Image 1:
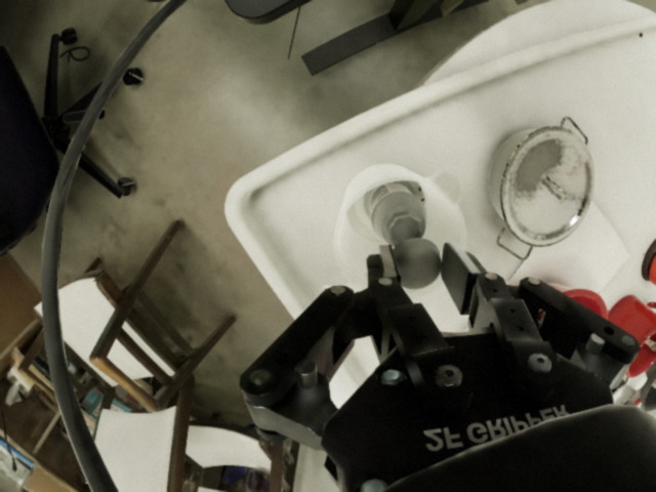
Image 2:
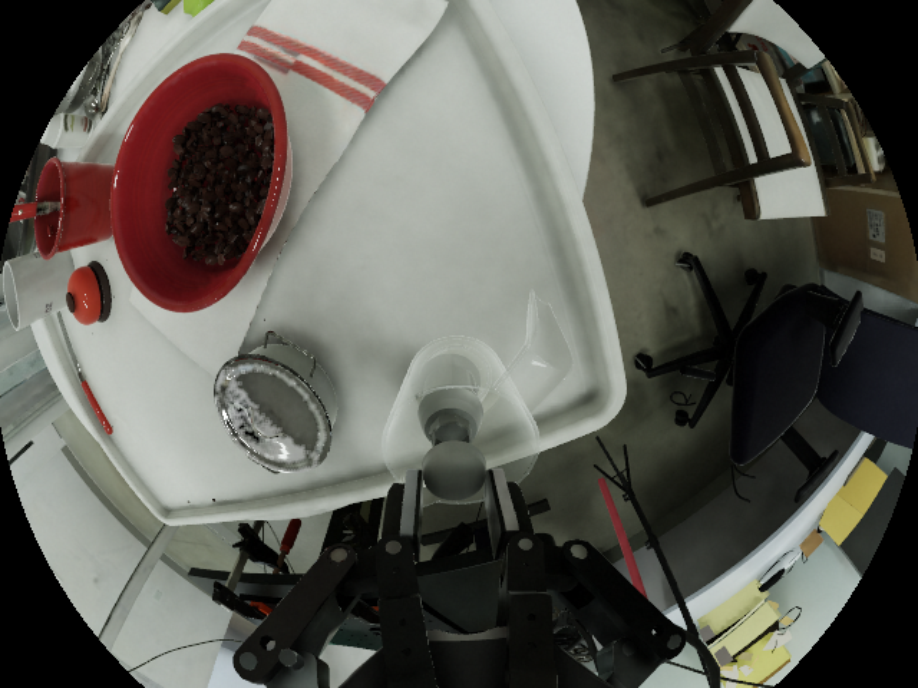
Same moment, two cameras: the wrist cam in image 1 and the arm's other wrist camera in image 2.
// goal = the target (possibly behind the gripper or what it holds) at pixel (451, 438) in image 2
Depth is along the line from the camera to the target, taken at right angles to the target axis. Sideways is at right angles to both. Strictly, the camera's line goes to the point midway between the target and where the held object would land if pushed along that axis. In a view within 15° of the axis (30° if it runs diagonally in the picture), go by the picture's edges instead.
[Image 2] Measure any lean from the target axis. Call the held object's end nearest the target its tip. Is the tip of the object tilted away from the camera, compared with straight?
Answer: Yes
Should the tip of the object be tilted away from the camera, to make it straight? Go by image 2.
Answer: No
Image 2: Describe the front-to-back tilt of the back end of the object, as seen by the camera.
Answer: Leaning toward the camera
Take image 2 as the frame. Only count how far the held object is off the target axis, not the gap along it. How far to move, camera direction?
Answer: 5.4 mm away from the camera.
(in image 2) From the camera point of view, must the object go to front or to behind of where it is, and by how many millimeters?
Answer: To behind, 5.4 mm
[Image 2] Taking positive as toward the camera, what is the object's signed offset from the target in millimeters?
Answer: +5.4 mm
